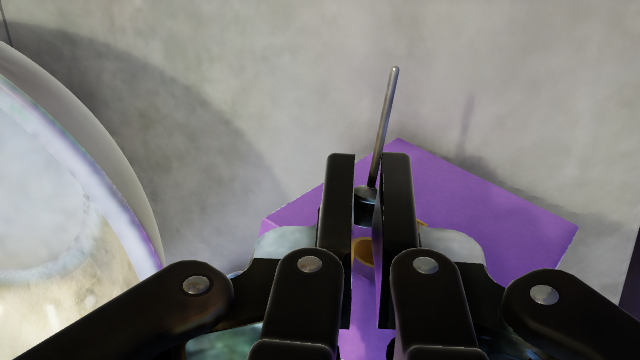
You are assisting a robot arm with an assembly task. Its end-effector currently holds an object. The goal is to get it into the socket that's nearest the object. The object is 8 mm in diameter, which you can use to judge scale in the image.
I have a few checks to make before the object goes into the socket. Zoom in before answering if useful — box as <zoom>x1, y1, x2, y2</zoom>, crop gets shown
<zoom>230, 90, 470, 330</zoom>
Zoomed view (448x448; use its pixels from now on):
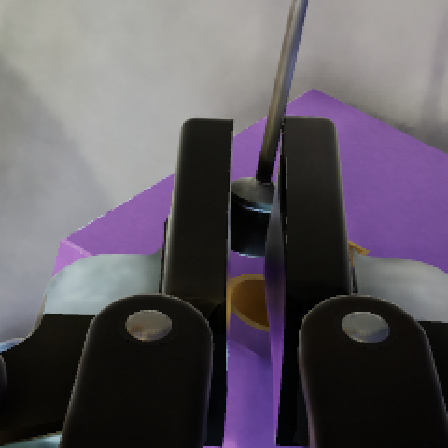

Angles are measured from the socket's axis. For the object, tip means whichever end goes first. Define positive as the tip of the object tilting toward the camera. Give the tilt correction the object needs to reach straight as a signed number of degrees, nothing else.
-8

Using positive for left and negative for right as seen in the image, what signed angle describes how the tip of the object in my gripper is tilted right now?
-6°

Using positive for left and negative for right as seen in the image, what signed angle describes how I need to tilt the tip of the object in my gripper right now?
6°

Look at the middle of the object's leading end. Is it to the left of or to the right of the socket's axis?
Left

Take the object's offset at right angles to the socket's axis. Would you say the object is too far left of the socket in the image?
Yes

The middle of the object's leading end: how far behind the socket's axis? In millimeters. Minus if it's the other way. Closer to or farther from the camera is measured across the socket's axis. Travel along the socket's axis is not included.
-4.3

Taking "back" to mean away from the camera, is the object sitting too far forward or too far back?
too far forward
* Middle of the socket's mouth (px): (268, 303)
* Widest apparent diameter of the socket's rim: 77 px
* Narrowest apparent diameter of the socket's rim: 44 px
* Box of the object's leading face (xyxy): [221, 234, 276, 259]
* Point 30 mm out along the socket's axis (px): (334, 114)
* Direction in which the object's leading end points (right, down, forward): [-0.16, 0.92, 0.36]
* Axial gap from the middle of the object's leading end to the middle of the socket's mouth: 10.4 mm
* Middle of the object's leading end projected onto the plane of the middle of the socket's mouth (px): (228, 309)
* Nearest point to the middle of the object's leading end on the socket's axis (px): (289, 241)
